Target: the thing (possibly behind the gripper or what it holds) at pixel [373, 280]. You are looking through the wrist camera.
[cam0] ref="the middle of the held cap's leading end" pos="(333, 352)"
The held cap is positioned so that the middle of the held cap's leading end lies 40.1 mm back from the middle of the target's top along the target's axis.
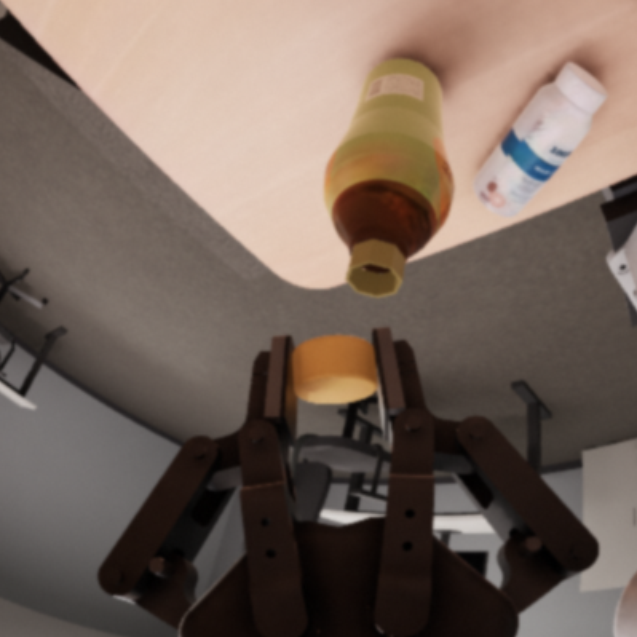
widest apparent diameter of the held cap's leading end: 82 px
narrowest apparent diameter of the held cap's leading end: 34 px
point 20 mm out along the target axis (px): (366, 318)
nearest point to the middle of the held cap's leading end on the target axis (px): (358, 361)
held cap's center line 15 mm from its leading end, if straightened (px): (324, 387)
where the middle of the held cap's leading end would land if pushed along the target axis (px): (352, 271)
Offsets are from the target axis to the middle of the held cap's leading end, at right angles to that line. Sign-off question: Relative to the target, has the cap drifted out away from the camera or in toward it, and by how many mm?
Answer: In toward the camera, 3.5 mm
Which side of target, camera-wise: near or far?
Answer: Near.
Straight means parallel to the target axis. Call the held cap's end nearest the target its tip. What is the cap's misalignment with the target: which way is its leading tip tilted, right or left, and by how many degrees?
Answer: Left, 15 degrees
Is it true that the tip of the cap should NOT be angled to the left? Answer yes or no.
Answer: yes
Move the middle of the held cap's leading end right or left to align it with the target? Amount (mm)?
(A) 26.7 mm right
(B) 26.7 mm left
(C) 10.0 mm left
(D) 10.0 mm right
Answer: D
